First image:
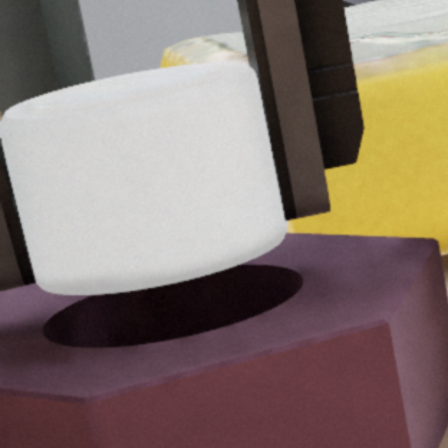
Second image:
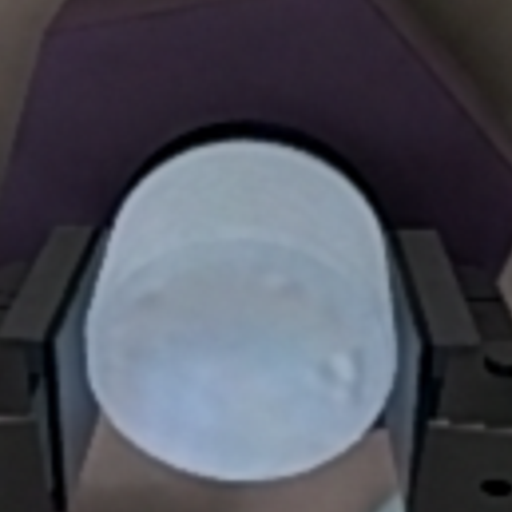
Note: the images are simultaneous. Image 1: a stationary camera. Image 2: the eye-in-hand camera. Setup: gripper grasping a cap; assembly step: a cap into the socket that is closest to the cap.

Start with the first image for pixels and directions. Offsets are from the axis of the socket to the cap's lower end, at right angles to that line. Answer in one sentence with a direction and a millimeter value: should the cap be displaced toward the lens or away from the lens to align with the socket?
It should be displaced 1.6 mm away from the lens.

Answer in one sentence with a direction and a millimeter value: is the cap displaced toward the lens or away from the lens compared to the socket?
It is displaced 1.6 mm toward the lens.

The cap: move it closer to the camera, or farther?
Farther
